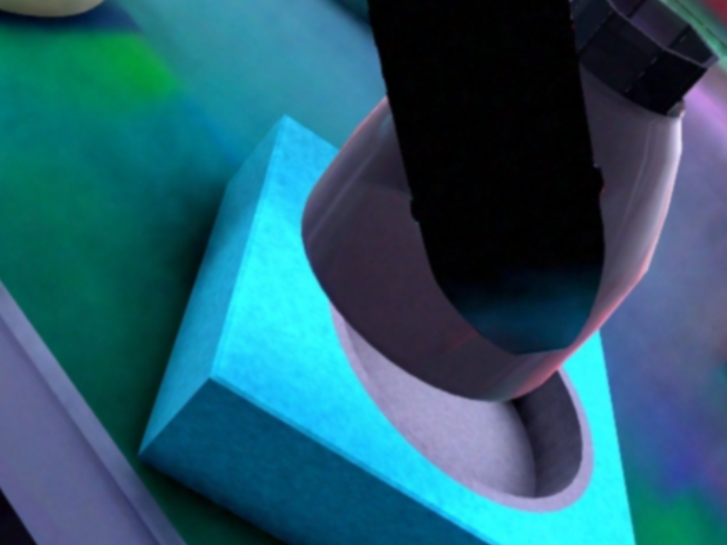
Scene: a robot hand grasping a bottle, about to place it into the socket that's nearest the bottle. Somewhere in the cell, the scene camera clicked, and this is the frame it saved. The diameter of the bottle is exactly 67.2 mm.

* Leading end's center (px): [422, 285]
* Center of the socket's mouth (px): [464, 361]
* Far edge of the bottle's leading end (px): [474, 241]
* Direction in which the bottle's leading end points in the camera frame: [-0.46, 0.69, 0.55]
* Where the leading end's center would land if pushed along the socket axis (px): [409, 298]
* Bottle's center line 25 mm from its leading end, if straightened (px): [493, 215]

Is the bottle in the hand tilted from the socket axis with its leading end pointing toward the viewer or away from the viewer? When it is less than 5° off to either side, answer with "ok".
ok

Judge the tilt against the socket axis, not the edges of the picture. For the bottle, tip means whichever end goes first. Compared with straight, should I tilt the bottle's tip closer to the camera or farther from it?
Closer to the camera.

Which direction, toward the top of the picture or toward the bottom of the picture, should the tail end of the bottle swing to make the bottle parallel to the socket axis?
Down
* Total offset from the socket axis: 18.9 mm
